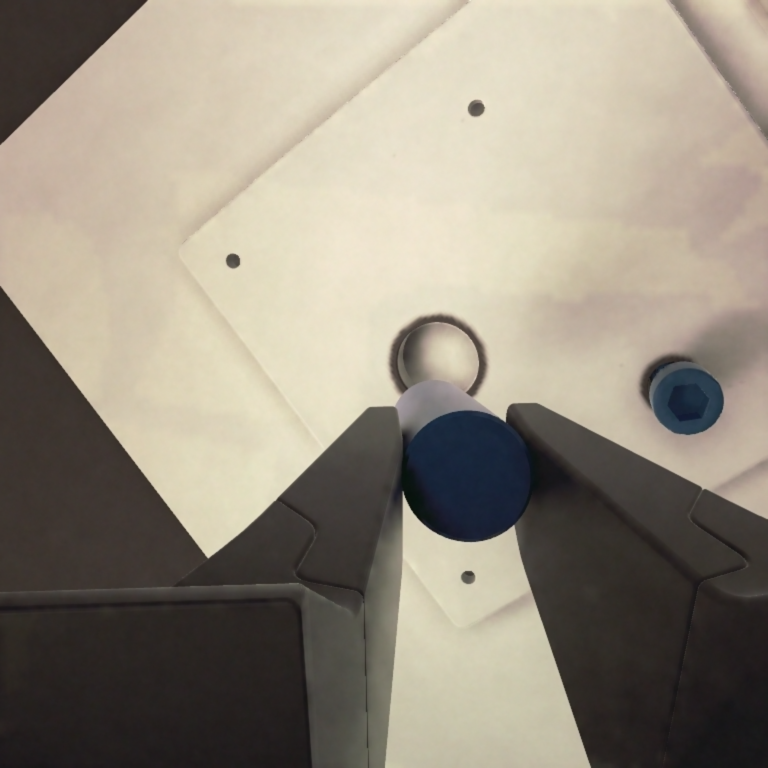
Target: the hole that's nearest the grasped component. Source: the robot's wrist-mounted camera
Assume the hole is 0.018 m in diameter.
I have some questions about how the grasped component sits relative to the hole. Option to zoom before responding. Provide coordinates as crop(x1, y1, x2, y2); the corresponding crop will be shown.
crop(250, 260, 620, 630)
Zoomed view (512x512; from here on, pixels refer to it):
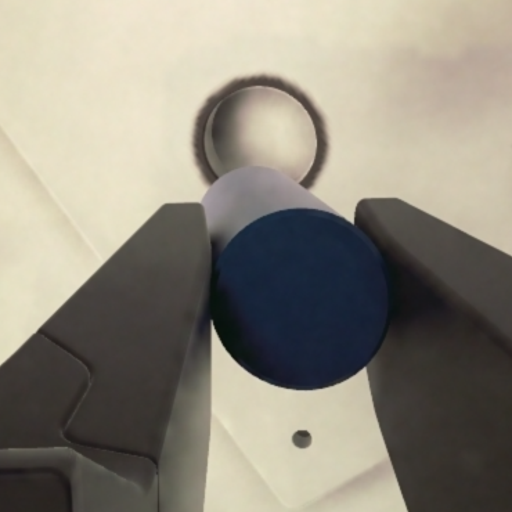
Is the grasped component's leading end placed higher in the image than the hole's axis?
no
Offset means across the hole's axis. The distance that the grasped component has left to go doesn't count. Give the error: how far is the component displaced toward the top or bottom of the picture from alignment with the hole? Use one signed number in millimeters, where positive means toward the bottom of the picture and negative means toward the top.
+5 mm
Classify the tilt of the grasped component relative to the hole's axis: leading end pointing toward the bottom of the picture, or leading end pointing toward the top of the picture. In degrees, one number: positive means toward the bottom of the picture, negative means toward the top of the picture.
8
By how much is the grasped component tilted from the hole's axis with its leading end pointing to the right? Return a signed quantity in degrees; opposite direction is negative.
-12
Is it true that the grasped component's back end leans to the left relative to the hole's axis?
no
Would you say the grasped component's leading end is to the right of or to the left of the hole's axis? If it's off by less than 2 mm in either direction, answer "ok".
right
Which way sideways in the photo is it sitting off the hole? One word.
right
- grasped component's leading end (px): (256, 226)
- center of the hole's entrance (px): (259, 143)
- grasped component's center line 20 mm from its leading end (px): (270, 249)
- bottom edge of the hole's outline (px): (258, 198)
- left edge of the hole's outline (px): (202, 141)
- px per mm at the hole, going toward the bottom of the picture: 6.2
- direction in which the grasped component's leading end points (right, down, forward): [-0.02, -0.08, 1.00]
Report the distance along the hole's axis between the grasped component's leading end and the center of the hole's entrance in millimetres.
Hard to tell from nearly end-on: probably 23 to 41 mm. A look from the side would settle it.
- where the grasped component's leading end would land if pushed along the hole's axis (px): (280, 173)
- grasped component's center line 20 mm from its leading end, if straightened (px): (234, 273)
